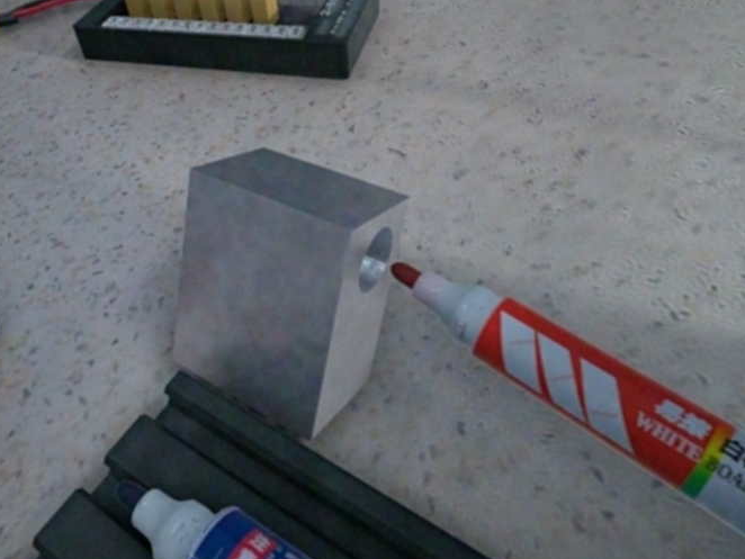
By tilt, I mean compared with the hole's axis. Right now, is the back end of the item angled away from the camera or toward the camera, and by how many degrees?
Toward the camera, 4 degrees
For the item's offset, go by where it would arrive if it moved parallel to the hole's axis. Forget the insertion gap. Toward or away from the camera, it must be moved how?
Toward the camera
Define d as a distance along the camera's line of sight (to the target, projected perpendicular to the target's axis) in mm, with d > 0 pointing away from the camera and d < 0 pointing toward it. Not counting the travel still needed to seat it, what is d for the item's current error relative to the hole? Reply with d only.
7.7
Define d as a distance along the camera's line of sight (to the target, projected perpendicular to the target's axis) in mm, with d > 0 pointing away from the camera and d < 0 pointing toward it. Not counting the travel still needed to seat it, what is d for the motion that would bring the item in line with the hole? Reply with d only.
-7.7
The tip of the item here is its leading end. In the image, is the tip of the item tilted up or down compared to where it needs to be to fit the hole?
up
